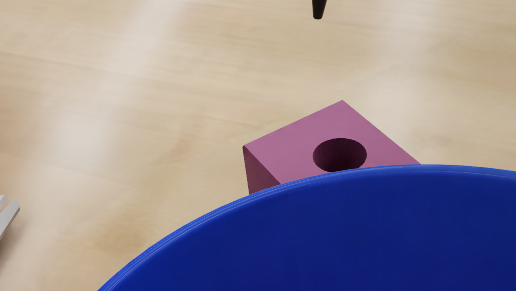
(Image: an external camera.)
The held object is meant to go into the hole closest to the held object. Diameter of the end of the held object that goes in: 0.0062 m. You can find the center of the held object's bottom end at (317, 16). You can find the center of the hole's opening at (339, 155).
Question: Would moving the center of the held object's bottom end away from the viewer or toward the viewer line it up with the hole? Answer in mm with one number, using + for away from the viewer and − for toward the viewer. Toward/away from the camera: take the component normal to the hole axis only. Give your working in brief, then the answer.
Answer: Lower end at (317, 16), hole at (339, 155)
Gap along the axis ≈ 31.0 mm
Pushed straight in, it lands at (324, 155)
Its miss has a component of 0.5 px away from the viewer
Scale that way ≈ 3.37 px/mm
Offset = 0.5 / 3.37 = 0.1 mm
So: -0.1
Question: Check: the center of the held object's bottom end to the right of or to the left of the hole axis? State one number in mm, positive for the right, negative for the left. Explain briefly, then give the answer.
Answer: Lower end at (317, 16), hole at (339, 155)
Gap along the axis ≈ 31.0 mm
Pushed straight in, it lands at (324, 155)
Its miss has a component of 15.3 px to the left
Scale that way ≈ 5.19 px/mm
Offset = 15.3 / 5.19 = 2.9 mm
So: -2.9
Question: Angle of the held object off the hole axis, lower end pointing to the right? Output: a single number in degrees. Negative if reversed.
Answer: -7
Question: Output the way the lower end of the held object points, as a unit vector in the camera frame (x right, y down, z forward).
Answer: [0.04, 0.66, 0.75]
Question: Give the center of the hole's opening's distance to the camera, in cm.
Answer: 15.2 cm
